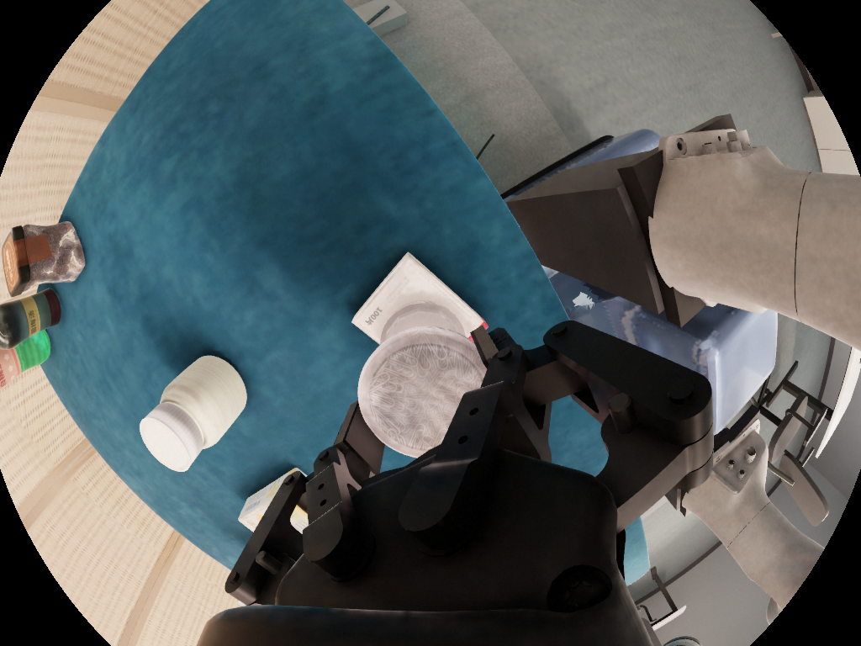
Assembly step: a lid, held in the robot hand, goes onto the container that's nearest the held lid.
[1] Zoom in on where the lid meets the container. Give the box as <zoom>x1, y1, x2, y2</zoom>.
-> <zoom>300, 180, 580, 460</zoom>
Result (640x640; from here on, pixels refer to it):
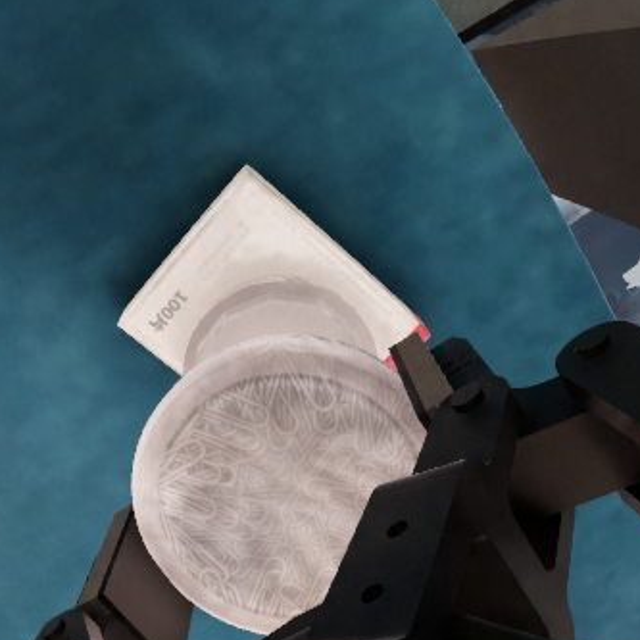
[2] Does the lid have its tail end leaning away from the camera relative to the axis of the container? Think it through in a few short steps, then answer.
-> If it were straight, the lid would be seen about 31° from end-on
It's seen about 23° from end-on
Its tail end leans 31 - 23 = 8° toward the camera, so its leading end points away from the camera
=> No
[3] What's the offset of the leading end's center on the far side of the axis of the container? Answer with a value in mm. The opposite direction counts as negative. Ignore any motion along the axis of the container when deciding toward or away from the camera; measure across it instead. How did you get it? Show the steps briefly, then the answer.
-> Leading end at (294, 485), container at (282, 387)
Gap along the axis ≈ 75.9 mm
Pushed straight on, it lands at (277, 353)
Its miss has a component of 34.2 px toward the camera
Scale that way ≈ 3.08 px/mm
Offset = 34.2 / 3.08 = 11.1 mm
=> -11.1
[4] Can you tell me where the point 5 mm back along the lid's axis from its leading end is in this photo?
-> (292, 495)
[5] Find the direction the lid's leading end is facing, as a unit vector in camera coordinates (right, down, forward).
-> [0.05, -0.18, 0.98]
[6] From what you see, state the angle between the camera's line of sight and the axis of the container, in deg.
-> 23 deg
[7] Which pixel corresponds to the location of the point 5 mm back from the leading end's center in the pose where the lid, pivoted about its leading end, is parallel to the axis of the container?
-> (295, 498)
